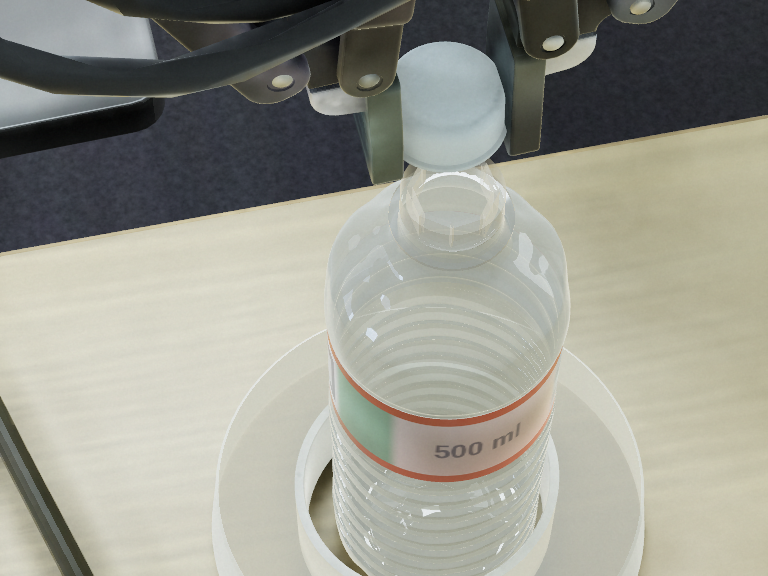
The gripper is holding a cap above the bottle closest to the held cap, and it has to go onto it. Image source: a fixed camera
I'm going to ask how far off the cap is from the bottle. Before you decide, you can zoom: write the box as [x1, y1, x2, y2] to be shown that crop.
[310, 0, 610, 300]
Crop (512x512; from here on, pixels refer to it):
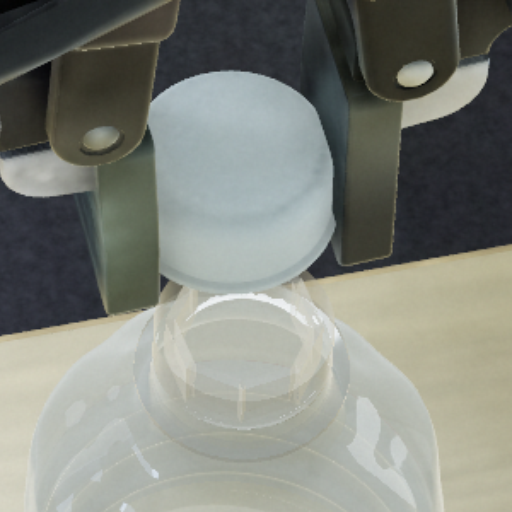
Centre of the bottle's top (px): [244, 322]
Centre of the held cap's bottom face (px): [229, 202]
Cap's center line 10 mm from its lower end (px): [230, 160]
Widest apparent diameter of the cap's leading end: 219 px
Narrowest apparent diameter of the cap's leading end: 182 px
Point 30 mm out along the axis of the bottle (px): [251, 196]
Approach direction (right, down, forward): [0.00, 0.51, 0.86]
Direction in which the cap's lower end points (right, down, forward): [0.01, 0.48, 0.88]
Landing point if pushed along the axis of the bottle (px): [224, 313]
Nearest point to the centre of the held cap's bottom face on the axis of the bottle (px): [250, 212]

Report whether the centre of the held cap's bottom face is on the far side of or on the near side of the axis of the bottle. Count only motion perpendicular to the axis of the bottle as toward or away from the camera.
Far side

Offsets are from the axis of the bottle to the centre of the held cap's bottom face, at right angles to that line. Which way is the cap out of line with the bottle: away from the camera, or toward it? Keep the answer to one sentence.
It is out of line away from the camera.

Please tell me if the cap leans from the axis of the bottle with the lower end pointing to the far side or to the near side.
Far side

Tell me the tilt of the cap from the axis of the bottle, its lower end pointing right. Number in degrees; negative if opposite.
+1

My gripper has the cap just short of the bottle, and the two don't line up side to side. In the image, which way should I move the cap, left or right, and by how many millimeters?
Right, 2.8 mm

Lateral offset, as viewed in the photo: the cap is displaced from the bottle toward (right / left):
Left
